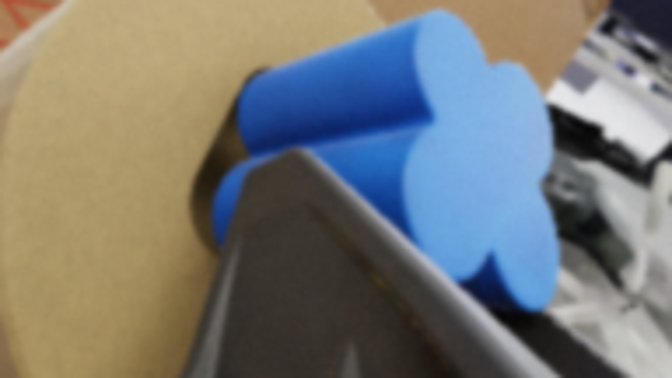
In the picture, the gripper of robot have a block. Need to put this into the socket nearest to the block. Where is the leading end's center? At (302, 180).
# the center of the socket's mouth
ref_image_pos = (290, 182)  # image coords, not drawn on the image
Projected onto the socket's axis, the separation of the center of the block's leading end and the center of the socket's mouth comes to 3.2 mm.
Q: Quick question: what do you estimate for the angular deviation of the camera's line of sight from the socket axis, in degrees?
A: 42
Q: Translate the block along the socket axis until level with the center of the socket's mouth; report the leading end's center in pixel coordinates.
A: (291, 181)
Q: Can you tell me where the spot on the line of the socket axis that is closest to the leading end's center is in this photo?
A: (302, 181)
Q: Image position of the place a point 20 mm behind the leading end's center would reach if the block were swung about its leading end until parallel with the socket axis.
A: (385, 172)
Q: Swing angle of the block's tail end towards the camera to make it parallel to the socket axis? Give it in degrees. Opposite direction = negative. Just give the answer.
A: -1
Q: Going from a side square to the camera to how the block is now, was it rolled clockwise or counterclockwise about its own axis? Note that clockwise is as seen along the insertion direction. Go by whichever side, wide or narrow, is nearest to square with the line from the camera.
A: Clockwise
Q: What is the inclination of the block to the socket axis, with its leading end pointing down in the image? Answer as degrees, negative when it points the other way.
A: 1
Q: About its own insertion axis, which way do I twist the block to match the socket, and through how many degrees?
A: Clockwise, through 14 degrees.
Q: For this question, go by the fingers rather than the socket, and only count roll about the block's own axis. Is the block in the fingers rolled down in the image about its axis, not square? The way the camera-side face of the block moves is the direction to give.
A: Yes
